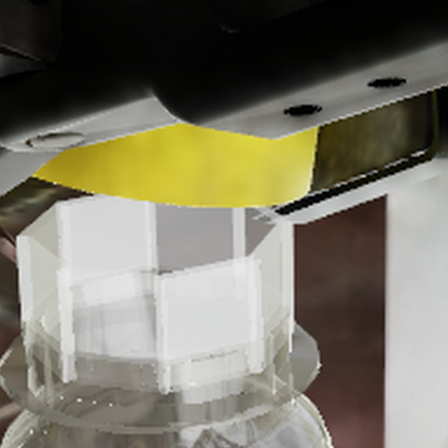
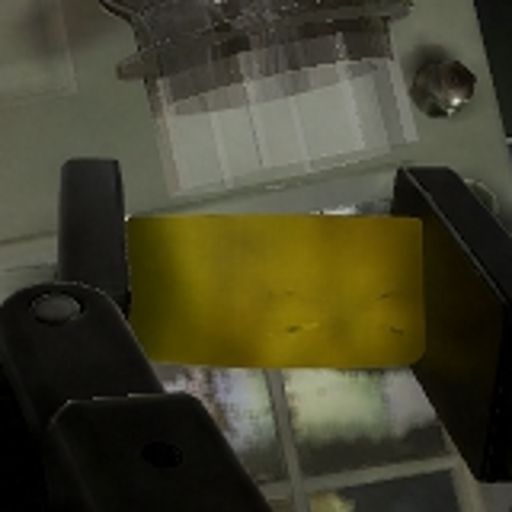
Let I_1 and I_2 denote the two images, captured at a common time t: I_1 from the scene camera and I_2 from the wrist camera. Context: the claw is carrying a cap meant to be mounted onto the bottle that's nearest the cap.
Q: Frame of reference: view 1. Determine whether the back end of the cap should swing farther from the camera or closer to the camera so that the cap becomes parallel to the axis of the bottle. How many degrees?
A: Closer, 6°
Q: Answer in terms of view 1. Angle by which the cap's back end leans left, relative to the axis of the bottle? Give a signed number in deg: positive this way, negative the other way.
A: -9
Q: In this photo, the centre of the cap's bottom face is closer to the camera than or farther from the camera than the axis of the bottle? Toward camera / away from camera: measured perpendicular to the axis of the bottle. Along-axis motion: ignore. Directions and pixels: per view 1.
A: Farther
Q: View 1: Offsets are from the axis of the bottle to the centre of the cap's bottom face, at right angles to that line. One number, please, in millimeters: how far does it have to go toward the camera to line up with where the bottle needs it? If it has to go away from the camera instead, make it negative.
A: +5.9 mm
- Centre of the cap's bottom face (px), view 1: (150, 168)
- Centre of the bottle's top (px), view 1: (153, 228)
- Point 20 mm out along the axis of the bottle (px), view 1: (147, 45)
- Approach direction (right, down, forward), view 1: [0.05, 0.93, 0.35]
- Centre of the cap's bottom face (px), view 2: (271, 218)
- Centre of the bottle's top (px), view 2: (290, 171)
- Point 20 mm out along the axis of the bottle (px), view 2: (329, 346)
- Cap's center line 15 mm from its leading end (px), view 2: (273, 348)
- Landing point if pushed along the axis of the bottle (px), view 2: (262, 179)
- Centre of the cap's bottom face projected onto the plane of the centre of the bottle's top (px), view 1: (151, 209)
